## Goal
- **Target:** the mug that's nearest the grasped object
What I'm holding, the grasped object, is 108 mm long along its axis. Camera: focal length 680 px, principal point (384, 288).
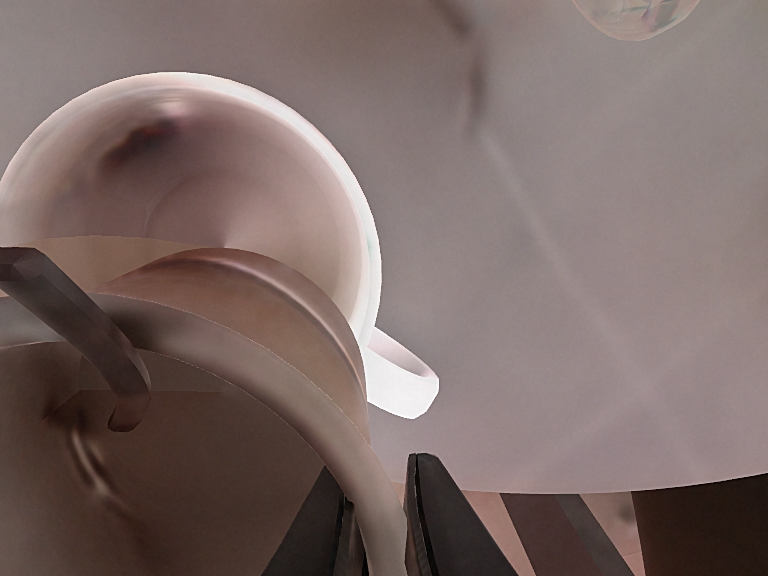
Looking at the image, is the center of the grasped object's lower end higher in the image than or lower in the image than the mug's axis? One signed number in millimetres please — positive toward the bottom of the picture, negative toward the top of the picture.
26
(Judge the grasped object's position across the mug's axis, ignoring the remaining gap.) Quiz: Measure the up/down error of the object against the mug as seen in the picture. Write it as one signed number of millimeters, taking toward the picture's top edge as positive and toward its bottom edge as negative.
-26 mm
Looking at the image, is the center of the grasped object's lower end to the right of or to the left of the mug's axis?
right
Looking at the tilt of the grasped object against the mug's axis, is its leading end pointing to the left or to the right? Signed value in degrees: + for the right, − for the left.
1
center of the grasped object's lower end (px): (222, 389)
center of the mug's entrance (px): (185, 276)
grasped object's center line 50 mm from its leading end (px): (165, 487)
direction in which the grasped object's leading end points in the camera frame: [-0.03, -0.20, 0.98]
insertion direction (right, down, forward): [-0.05, -0.19, 0.98]
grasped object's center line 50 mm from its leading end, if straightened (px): (170, 484)
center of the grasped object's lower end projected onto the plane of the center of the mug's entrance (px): (231, 372)
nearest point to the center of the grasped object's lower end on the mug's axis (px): (172, 285)
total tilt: 1°
